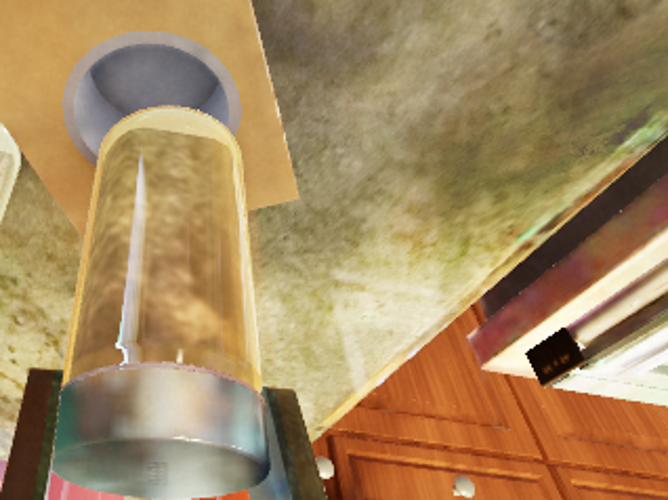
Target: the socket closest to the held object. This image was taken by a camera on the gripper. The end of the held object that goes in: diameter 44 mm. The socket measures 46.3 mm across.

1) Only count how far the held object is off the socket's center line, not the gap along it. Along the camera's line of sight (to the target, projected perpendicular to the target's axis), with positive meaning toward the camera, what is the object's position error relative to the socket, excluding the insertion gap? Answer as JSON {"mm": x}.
{"mm": -12}
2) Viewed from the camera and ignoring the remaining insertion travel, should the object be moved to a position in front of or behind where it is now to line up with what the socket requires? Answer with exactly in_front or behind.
in_front
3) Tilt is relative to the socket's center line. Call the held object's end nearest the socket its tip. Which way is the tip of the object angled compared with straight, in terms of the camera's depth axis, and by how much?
Toward the camera, 5°
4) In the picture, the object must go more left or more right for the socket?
More left
